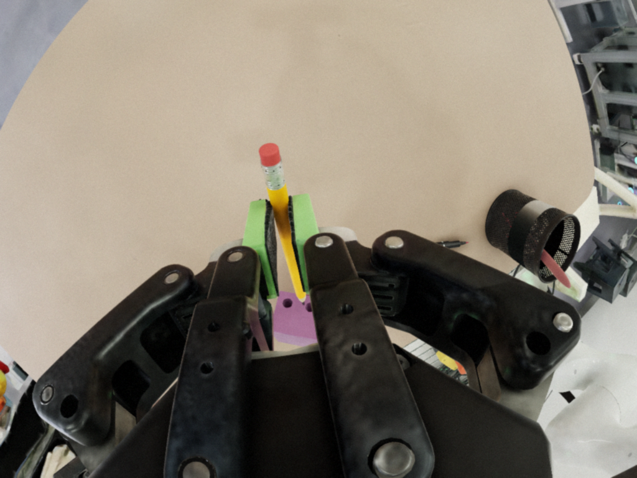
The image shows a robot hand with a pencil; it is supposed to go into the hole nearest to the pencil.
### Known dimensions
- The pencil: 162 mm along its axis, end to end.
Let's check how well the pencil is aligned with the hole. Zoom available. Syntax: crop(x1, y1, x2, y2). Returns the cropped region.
crop(250, 250, 350, 350)
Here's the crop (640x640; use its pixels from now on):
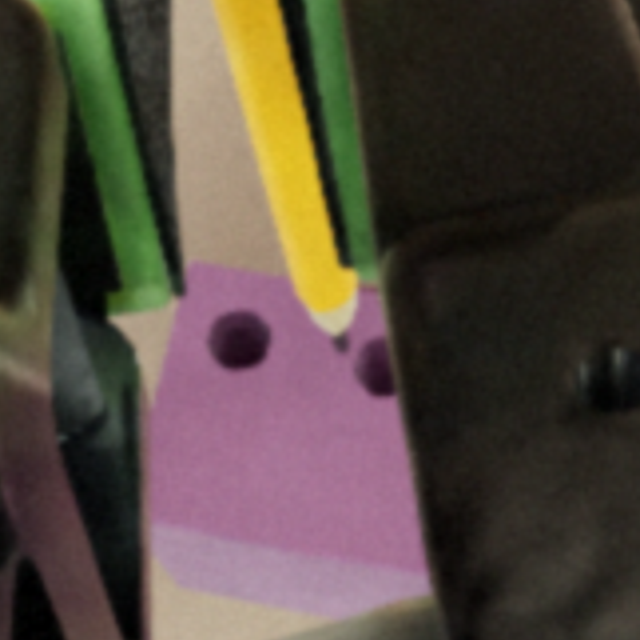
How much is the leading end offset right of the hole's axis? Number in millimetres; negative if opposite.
-5.2
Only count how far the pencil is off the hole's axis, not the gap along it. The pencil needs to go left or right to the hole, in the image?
Right
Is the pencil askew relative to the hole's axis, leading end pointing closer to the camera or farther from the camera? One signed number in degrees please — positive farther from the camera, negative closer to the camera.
1
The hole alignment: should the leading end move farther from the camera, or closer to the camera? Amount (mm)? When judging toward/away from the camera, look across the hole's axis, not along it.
farther, 0.4 mm
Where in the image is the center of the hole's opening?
[386, 366]
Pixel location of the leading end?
[342, 349]
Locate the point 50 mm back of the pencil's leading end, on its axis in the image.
[307, 205]
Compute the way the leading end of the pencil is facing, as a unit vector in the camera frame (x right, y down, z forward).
[0.03, 0.51, 0.86]
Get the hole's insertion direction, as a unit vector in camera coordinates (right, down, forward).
[0.02, 0.53, 0.84]
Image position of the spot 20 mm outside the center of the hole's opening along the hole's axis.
[378, 316]
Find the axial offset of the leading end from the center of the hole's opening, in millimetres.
11.2 mm
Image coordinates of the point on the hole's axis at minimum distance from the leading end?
[382, 339]
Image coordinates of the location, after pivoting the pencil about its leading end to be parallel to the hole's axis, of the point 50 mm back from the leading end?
[310, 194]
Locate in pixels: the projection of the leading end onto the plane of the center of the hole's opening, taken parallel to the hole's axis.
[348, 376]
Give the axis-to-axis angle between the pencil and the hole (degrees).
1 degree
